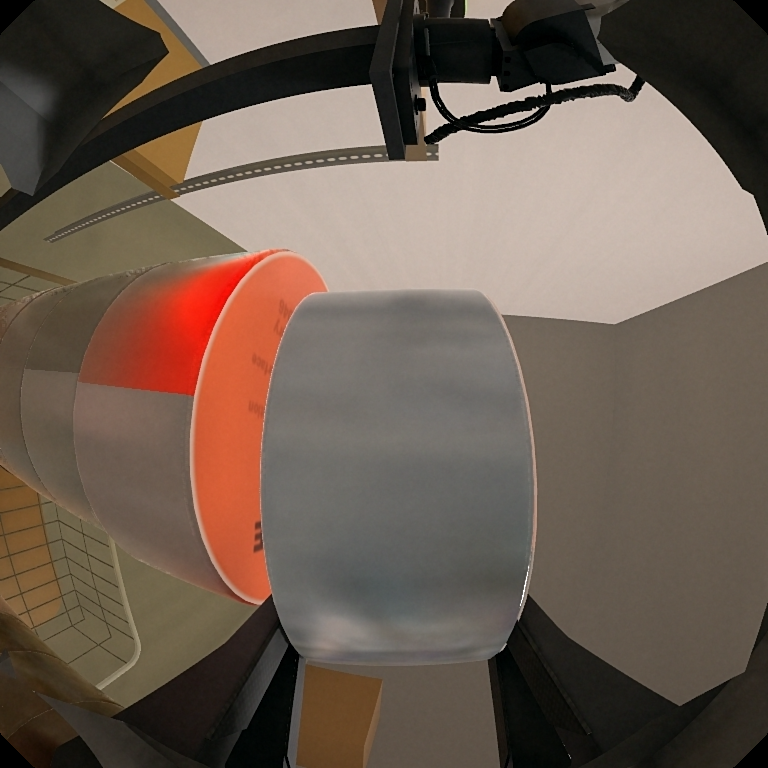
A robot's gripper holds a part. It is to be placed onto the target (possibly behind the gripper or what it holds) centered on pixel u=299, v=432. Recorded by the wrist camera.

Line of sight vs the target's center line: 68°
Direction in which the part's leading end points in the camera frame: [-1.00, 0.02, 0.04]
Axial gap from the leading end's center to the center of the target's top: 11.8 mm
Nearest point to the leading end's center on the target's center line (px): (329, 435)
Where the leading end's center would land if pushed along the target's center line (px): (295, 473)
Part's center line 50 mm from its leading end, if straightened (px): (467, 490)

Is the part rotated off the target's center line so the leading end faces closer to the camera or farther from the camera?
Closer

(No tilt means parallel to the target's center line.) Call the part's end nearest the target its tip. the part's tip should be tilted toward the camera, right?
no

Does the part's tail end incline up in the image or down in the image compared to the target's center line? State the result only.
Up

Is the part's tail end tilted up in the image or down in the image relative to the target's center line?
Up
